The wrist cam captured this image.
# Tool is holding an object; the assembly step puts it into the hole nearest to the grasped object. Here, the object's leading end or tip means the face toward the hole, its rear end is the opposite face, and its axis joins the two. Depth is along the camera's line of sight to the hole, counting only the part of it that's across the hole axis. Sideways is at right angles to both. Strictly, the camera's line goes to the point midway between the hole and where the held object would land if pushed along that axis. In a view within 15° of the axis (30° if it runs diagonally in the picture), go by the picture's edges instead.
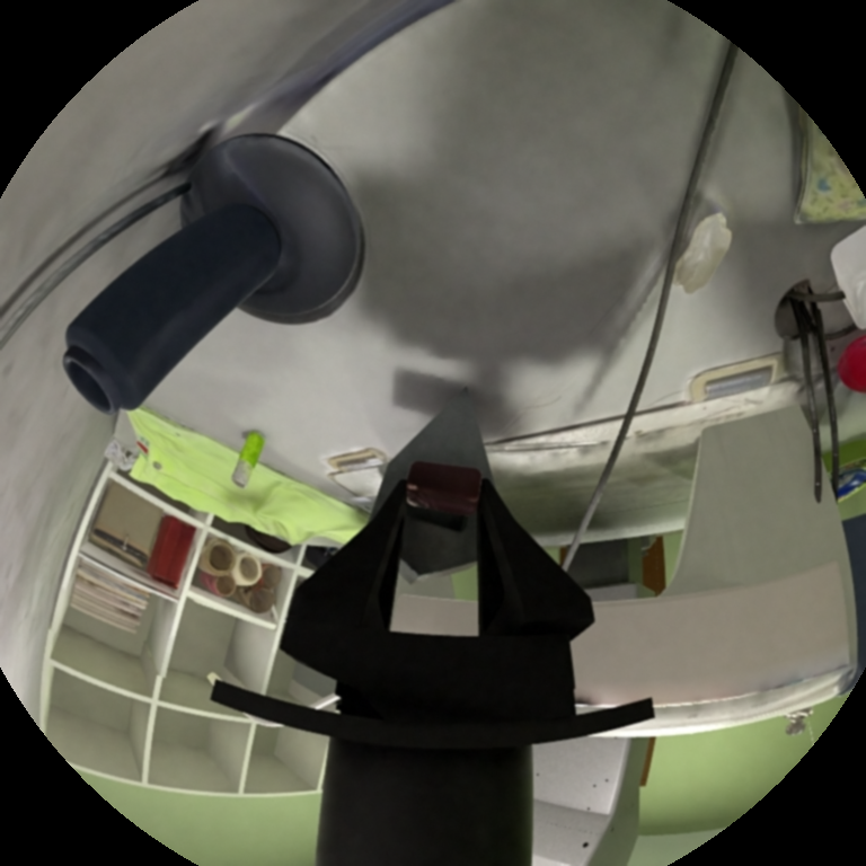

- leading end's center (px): [443, 498]
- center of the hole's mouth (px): [436, 510]
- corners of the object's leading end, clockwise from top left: [414, 479], [478, 489], [473, 517], [407, 506]
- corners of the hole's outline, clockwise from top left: [408, 486], [471, 504], [465, 533], [399, 515]
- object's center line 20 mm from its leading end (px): [439, 479]
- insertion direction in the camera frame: [-0.17, 0.52, 0.83]
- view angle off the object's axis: 22.8 deg
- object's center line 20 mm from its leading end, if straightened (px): [452, 481]
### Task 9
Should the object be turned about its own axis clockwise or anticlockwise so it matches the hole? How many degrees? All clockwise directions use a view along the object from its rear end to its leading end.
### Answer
clockwise, 0.7 deg
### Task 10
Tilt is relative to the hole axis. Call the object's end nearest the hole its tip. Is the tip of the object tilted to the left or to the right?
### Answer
The tip is tilted to the right.
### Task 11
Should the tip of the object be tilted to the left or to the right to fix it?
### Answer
The tip should be tilted to the left.
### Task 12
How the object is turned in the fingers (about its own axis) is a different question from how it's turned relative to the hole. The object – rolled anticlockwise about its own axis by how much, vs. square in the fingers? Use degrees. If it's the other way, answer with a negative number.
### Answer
-9.2
